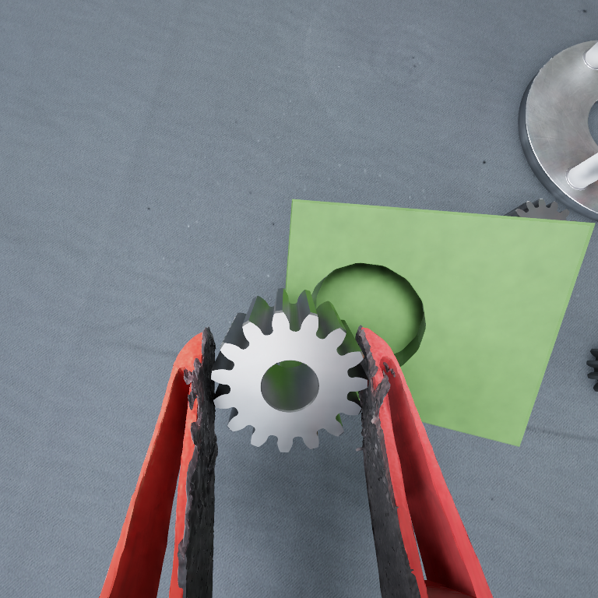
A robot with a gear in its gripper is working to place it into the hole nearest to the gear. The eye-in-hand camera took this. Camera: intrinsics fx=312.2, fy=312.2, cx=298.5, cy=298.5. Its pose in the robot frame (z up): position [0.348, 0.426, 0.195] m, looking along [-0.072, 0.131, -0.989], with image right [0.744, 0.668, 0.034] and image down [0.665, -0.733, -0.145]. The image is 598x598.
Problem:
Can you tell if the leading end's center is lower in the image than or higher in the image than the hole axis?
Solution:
Lower
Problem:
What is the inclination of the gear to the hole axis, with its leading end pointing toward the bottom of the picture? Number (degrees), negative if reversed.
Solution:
0
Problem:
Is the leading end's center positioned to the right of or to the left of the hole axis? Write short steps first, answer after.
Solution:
Leading end at [289, 347], hole at [362, 321]
Gap along the axis ≈ 18.6 mm
Pushed straight in, it lands at [304, 329]
Its miss has a component of 57.7 px to the left
Scale that way ≈ 2.56 px/mm
Offset = 57.7 / 2.56 = 22.5 mm
=> Left
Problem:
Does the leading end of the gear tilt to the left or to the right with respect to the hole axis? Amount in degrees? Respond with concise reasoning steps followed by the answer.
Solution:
Leading end at [289, 347]
20 mm back along its center line: [289, 376]
If it were straight, that would be at [265, 374]
The difference has a component of 22.6 px to the right
At about 3.32 px/mm, that's 22.6 / 3.32 = 6.8 mm
Its tail end leans asin(6.8 / 20) = 20° that way, so its leading end points to the left
=> Left, 20°
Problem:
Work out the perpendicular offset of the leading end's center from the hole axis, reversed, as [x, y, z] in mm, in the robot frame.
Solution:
[14.0, 16.1, 9.3]
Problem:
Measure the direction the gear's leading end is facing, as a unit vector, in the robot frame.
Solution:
[-0.27, 0.29, -0.92]
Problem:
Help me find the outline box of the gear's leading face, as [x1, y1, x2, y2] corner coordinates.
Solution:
[227, 287, 350, 401]
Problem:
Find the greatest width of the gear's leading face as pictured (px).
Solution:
123 px
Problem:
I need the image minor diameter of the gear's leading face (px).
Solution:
113 px
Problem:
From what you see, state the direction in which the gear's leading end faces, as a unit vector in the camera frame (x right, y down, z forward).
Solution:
[-0.04, -0.26, 0.96]
